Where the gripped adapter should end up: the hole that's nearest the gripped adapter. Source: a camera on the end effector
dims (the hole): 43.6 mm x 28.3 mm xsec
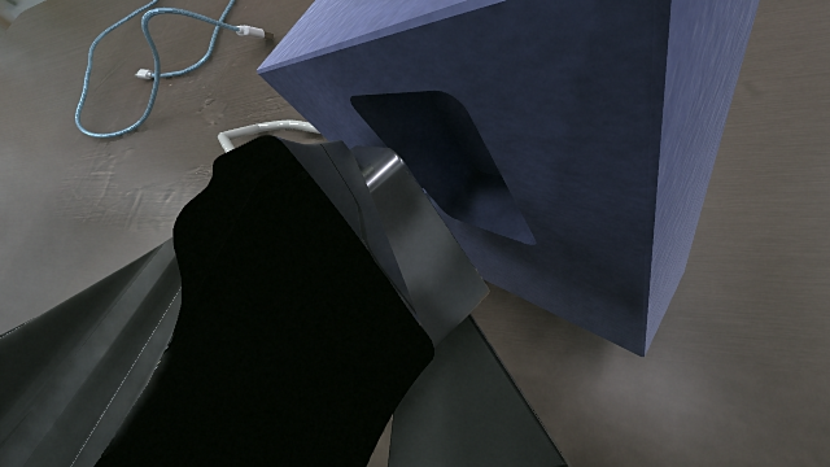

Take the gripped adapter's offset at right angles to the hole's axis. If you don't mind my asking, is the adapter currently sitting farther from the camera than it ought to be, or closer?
farther

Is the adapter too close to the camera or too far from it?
Too far

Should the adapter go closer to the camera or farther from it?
Closer

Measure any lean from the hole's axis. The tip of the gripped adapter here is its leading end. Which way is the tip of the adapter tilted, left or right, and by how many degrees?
Right, 14 degrees
